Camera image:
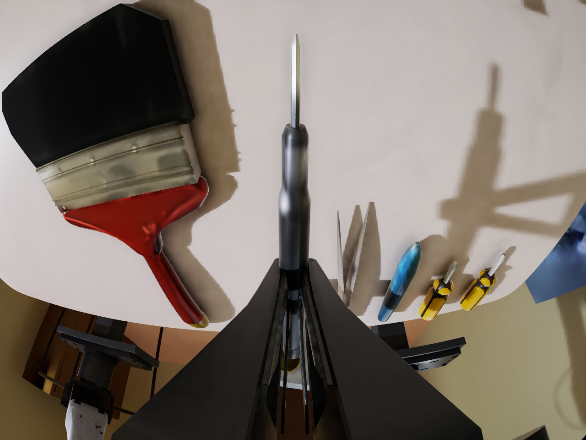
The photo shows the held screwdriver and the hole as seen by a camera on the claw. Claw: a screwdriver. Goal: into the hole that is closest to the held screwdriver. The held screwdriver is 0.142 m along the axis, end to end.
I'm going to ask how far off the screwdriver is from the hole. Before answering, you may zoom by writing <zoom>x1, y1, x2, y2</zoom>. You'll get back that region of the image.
<zoom>230, 290, 330, 390</zoom>
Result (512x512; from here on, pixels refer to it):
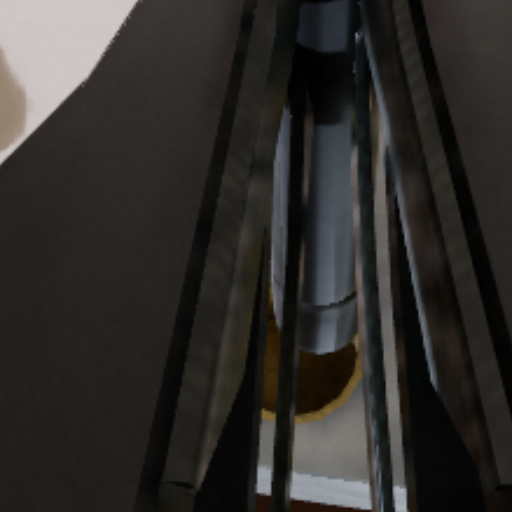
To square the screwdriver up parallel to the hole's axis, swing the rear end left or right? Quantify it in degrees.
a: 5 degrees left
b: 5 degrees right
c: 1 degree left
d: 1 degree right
a
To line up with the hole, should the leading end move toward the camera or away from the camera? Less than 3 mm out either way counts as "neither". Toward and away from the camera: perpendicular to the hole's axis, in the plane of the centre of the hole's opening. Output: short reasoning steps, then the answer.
Leading end at (319, 311), hole at (292, 349)
Gap along the axis ≈ 6.4 mm
Pushed straight in, it lands at (323, 328)
Its miss has a component of 14.2 px away from the camera
Scale that way ≈ 8.15 px/mm
Offset = 14.2 / 8.15 = 1.7 mm
Answer: neither
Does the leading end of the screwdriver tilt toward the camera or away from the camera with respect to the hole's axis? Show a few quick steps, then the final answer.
If it were straight, the screwdriver would be seen about 19° from end-on
It's seen about 24° from end-on
Its rear end leans 24 - 19 = 5° away from the camera, so its leading end points toward the camera
Answer: toward
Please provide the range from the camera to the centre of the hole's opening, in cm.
15.6 cm
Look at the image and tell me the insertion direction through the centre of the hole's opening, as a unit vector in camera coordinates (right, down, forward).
[0.06, 0.74, 0.68]
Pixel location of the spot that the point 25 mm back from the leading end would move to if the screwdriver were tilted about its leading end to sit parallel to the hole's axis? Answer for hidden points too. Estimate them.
(304, 227)
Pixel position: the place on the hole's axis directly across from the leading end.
(287, 332)
